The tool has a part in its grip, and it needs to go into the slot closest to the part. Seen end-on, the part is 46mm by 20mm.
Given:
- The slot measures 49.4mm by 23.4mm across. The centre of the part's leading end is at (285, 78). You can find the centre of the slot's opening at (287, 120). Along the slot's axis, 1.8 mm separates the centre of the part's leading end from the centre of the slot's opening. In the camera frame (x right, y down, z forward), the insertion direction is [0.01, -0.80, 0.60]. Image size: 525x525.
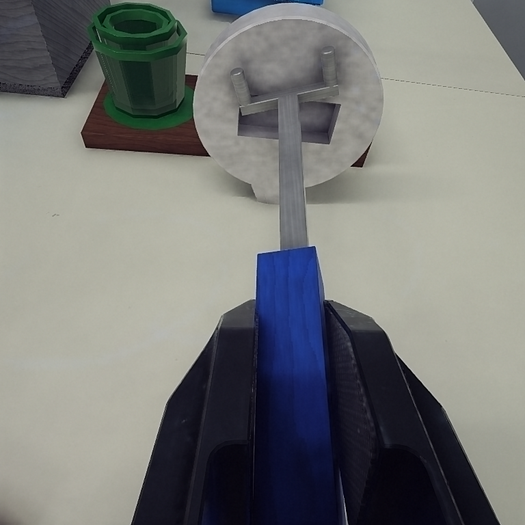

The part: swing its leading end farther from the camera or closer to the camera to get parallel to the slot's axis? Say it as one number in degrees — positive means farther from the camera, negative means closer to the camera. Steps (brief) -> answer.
Leading end at (285, 78)
50 mm back along its center line: (287, 147)
If it were straight, that would be at (288, 146)
The difference has a component of 0.2 px farther from the camera
At about 2.22 px/mm, that's 0.2 / 2.22 = 0.1 mm
Its back end leans asin(0.1 / 50) = 0° that way
So: 0
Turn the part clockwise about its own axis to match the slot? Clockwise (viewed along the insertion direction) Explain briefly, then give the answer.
Across its leading end, its midline runs from (236, 89) to (336, 67)
Matched to the slot, that would run from (234, 73) to (334, 84)
So it's rolled about 20° counterclockwise
So: Yes
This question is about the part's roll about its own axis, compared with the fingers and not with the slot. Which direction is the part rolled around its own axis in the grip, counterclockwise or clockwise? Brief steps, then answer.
Across its leading end, its midline runs from (236, 89) to (336, 67)
Square in the fingers, that would run from (234, 77) to (335, 80)
So it's rolled about 15° counterclockwise
So: Counterclockwise
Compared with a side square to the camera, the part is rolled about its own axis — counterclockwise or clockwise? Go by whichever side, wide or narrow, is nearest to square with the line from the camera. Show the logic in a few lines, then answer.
Across its leading end, its midline runs from (236, 89) to (336, 67)
Square to the camera, that would run from (235, 82) to (336, 75)
So it's rolled about 9° counterclockwise
So: Counterclockwise
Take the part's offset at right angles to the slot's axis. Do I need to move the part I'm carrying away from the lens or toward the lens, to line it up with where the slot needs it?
I need to move it away from the lens.
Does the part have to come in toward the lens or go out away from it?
out
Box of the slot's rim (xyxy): [237, 93, 341, 144]
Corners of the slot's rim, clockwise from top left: (239, 93), (341, 104), (329, 144), (237, 135)
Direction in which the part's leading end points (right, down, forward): [0.02, -0.80, 0.60]
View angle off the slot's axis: 33°
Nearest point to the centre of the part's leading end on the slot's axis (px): (287, 122)
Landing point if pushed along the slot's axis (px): (285, 76)
